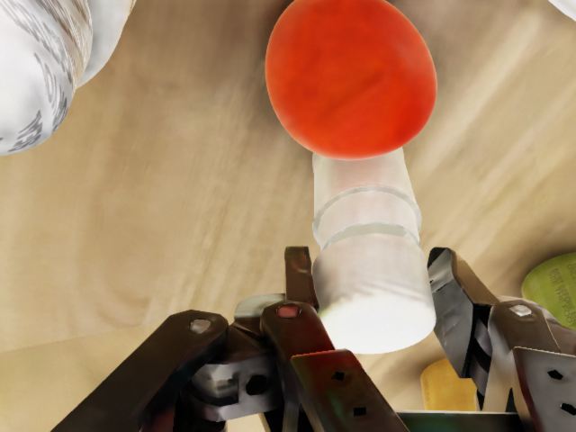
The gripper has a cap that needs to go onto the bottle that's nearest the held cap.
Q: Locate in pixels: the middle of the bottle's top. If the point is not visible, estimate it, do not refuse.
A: x=370, y=256
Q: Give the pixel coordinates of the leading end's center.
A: x=368, y=267
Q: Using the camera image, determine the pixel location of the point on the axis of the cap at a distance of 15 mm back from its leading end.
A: x=374, y=313
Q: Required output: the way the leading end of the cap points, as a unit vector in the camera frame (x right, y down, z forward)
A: [-0.02, -0.77, 0.63]
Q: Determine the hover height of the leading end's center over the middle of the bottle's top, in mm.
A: 3.7
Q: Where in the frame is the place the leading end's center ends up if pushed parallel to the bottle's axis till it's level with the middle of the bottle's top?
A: x=367, y=258
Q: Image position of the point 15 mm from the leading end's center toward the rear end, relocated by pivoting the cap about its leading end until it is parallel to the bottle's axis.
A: x=373, y=310
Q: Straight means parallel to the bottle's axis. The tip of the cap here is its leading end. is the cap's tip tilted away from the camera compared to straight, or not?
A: no
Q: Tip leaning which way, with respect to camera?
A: Toward the camera.
